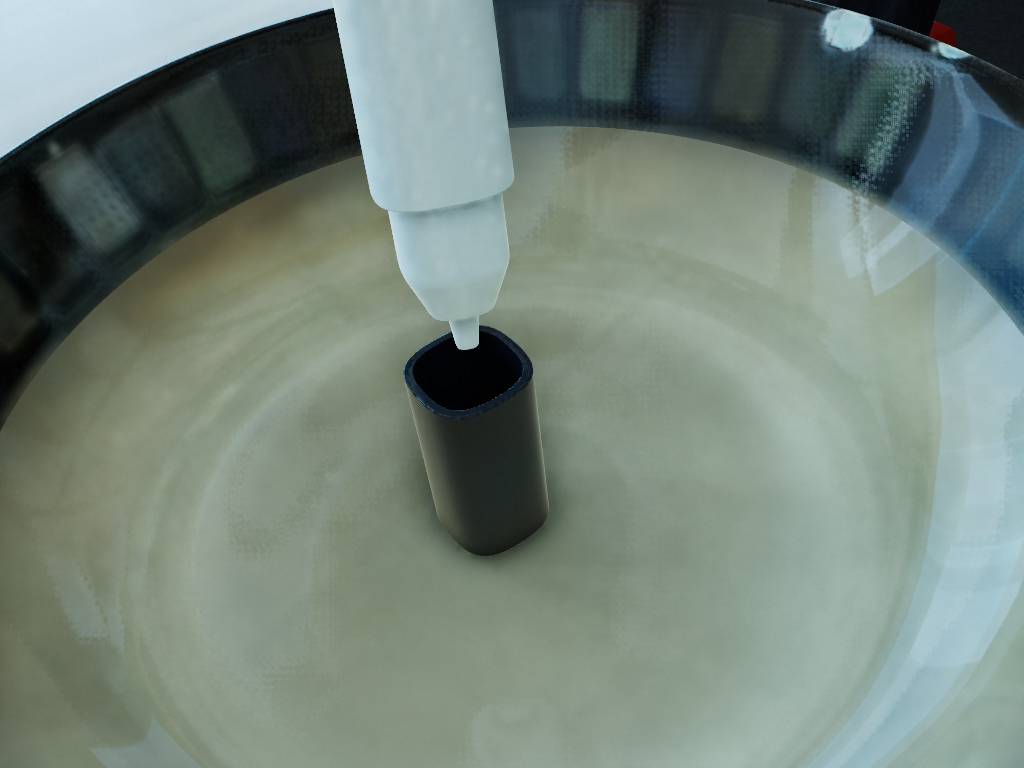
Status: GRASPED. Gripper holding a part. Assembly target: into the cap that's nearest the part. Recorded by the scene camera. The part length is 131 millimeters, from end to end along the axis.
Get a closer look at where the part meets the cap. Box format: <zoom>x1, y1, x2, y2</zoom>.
<zoom>250, 100, 710, 560</zoom>
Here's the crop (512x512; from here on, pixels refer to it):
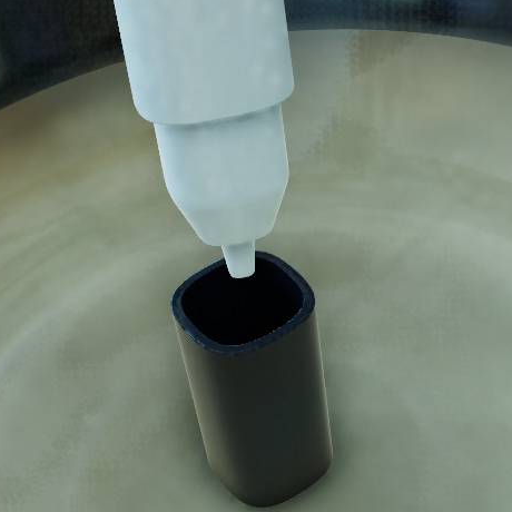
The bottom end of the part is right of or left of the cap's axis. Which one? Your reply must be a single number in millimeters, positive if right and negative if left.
0.6
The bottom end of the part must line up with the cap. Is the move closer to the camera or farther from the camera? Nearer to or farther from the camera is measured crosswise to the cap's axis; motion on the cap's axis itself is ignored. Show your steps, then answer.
Leading end at [242, 275], cap at [242, 300]
Gap along the axis ≈ 8.4 mm
Pushed straight in, it lands at [250, 321]
Its miss has a component of 22.1 px closer to the camera
Scale that way ≈ 5.31 px/mm
Offset = 22.1 / 5.31 = 4.2 mm
So: Farther
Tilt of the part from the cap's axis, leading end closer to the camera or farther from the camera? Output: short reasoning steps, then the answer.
Leading end at [242, 275]
30 mm back along its center line: [206, 48]
If it were straight, that would be at [209, 74]
The difference has a component of 31.4 px farther from the camera
At about 5.02 px/mm, that's 31.4 / 5.02 = 6.3 mm
Its tail end leans asin(6.3 / 30) = 12° that way, so its leading end points closer to the camera
So: Closer
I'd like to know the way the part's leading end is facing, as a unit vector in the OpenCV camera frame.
[0.11, 0.83, 0.55]
